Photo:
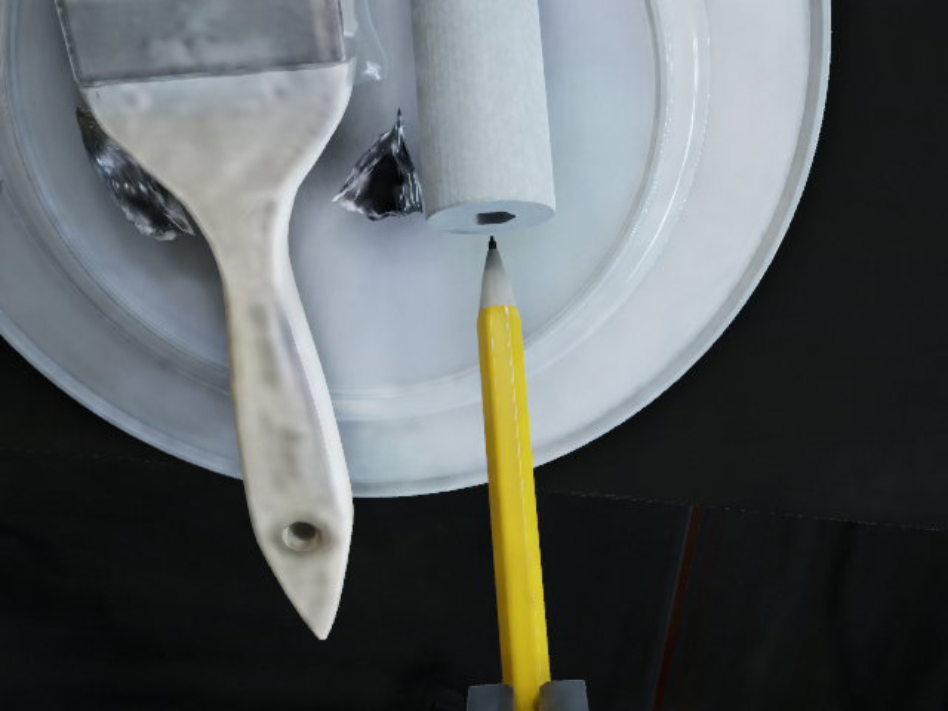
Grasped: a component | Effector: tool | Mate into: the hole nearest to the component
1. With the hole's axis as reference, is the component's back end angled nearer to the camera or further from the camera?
Nearer

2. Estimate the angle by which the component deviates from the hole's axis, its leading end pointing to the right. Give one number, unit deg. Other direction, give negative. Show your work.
Leading end at (491, 236)
50 mm back along its center line: (513, 525)
If it were straight, that would be at (514, 526)
The difference has a component of 0.7 px to the left
At about 6.04 px/mm, that's 0.7 / 6.04 = 0.1 mm
Its back end leans asin(0.1 / 50) = 0° that way
Final answer: 0

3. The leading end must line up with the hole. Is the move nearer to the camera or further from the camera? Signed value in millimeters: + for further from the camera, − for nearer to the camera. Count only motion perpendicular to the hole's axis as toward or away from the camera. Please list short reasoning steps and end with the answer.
Leading end at (491, 236), hole at (490, 218)
Gap along the axis ≈ 0.7 mm
Pushed straight in, it lands at (491, 232)
Its miss has a component of 14.0 px further from the camera
Scale that way ≈ 1.47 px/mm
Offset = 14.0 / 1.47 = 9.5 mm
Final answer: -9.5
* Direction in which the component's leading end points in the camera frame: [-0.07, -0.97, 0.23]
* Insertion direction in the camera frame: [-0.07, -0.99, 0.13]
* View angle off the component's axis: 71 degrees
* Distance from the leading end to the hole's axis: 9.5 mm
